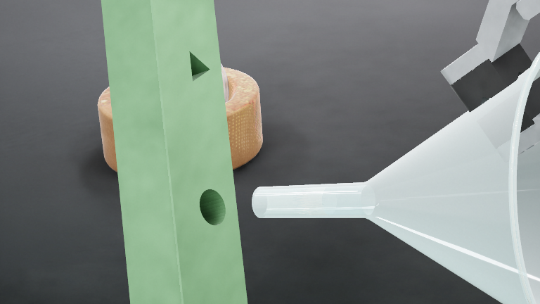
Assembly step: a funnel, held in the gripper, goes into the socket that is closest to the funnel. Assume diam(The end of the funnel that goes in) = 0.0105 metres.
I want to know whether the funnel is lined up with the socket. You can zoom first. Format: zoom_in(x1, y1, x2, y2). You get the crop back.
zoom_in(160, 114, 350, 304)
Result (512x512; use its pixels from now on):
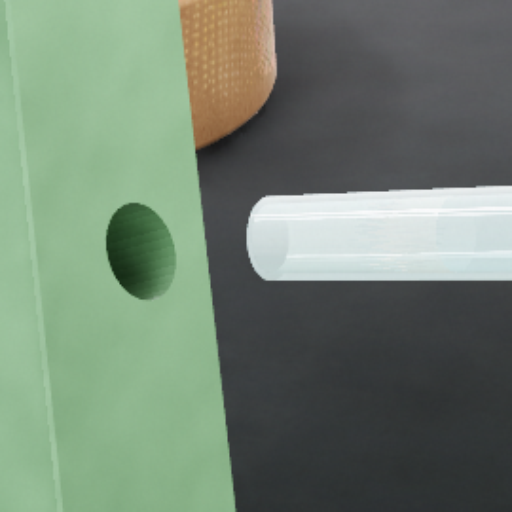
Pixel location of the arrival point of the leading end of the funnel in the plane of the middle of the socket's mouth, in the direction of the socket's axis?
(139, 274)
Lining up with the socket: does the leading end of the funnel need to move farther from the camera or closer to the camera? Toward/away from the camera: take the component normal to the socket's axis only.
farther
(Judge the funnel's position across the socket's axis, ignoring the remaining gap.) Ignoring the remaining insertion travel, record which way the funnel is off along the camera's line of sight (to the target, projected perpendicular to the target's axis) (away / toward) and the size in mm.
Toward, 1.4 mm
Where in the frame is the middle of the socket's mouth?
(141, 251)
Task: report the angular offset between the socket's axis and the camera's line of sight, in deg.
47°
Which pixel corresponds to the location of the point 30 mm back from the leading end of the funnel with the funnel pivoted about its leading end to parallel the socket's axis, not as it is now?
(460, 187)
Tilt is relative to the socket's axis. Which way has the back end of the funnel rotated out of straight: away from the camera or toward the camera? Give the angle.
Away from the camera, 6°
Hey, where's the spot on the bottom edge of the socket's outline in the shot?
(154, 299)
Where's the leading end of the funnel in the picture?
(270, 238)
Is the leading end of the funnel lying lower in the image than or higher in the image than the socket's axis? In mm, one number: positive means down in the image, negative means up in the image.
+2.6
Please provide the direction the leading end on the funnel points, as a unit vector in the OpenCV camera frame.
[-0.84, 0.04, 0.55]
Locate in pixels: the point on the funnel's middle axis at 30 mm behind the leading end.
(485, 233)
